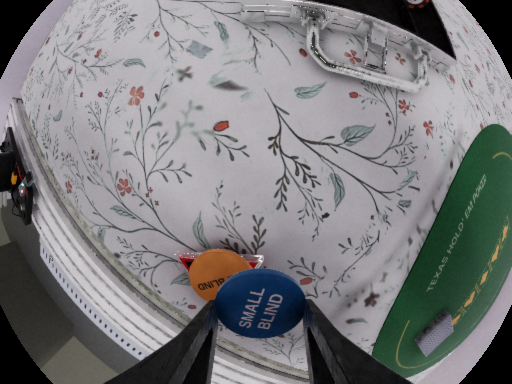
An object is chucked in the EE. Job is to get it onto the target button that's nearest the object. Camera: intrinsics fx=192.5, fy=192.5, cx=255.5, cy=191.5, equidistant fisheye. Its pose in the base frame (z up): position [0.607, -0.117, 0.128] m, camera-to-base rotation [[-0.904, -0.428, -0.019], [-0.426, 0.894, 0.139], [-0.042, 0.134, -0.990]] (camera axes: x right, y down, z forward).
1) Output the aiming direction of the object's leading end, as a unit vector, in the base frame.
[0.01, 0.02, -1.00]

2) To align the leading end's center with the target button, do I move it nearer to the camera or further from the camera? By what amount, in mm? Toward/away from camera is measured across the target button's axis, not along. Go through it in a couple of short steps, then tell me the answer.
Leading end at [260, 304], target button at [220, 282]
Gap along the axis ≈ 30.2 mm
Pushed straight on, it lands at [261, 276]
Its miss has a component of 14.0 px nearer to the camera
Scale that way ≈ 1.14 px/mm
Offset = 14.0 / 1.14 = 12.3 mm
Answer: 12.3 mm further

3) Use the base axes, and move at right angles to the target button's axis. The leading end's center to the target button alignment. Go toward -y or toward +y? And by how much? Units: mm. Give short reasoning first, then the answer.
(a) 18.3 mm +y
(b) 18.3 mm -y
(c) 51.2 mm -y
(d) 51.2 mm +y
Move to the right ≈ -26.9 mm, along [-0.97, -0.24, 0.00]
Move further from the camera ≈ 12.2 mm, along [-0.24, 0.97, 0.00]
y: -26.9 × -0.24 + 12.2 × 0.97 = 18.3 mm
Answer: a

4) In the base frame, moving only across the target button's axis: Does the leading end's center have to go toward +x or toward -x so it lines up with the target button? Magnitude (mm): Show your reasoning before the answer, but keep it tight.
Move to the right ≈ -26.9 mm, along [-0.97, -0.24, 0.00]
Move further from the camera ≈ 12.2 mm, along [-0.24, 0.97, 0.00]
x: -26.9 × -0.97 + 12.2 × -0.24 = 23.2 mm
Answer: 23.2 mm +x

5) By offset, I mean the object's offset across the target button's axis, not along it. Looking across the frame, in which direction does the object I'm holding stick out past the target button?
To the right.

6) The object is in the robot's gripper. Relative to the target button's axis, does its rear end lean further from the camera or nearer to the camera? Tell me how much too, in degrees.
1° nearer

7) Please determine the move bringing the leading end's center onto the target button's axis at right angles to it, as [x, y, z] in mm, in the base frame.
[23.2, 18.3, 0.0]

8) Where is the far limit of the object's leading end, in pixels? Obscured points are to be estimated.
[252, 331]

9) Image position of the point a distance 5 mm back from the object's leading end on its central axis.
[260, 310]

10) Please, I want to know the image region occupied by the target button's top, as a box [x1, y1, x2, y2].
[188, 251, 254, 307]

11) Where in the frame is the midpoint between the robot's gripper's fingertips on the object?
[260, 307]

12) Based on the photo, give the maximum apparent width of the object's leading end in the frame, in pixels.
88

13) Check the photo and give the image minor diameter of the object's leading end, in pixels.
65

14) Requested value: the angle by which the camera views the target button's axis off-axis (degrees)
37

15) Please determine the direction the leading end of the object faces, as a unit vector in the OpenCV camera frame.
[0.02, -0.12, 0.99]

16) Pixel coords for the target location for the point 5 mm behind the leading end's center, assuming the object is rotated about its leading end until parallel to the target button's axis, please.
[260, 310]
